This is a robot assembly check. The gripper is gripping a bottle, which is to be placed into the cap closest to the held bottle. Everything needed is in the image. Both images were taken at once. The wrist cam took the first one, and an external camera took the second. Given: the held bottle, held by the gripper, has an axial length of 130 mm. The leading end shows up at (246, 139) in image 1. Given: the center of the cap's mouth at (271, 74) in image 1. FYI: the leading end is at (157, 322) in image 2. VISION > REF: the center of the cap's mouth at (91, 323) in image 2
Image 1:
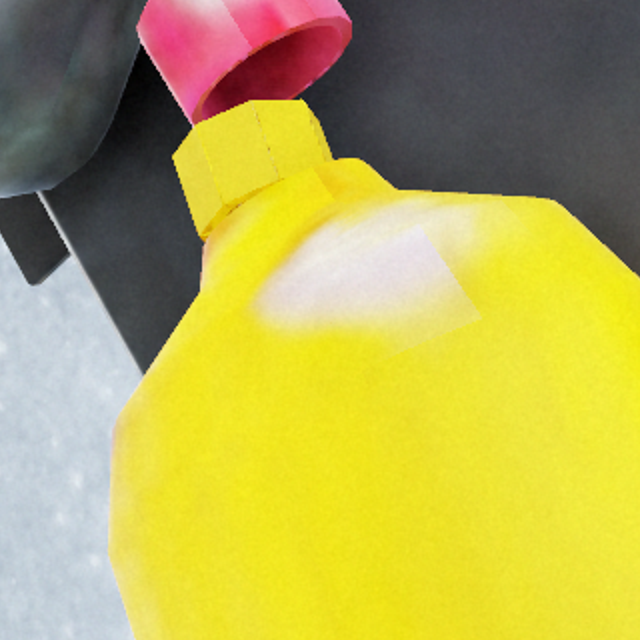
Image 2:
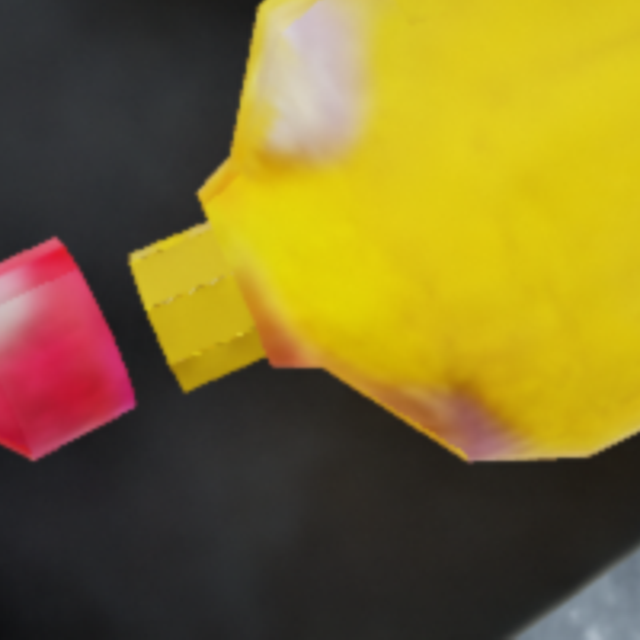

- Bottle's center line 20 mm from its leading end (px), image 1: (309, 314)
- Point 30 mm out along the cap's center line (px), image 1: (421, 320)
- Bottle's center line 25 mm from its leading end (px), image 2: (378, 225)
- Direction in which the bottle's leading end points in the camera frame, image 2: [-0.91, 0.38, -0.13]
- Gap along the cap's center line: 5.3 mm
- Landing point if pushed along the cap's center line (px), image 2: (108, 344)
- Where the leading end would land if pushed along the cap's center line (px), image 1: (220, 95)
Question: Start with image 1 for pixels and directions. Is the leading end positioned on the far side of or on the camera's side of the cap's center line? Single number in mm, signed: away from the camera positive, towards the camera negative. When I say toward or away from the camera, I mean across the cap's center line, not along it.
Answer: -2.7
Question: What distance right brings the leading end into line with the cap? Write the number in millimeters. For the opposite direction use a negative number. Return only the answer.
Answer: 5.6
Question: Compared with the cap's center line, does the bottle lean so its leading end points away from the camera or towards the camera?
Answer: Away
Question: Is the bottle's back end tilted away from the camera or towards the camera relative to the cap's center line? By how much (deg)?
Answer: 10° towards
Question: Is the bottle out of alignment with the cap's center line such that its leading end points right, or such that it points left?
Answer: Right
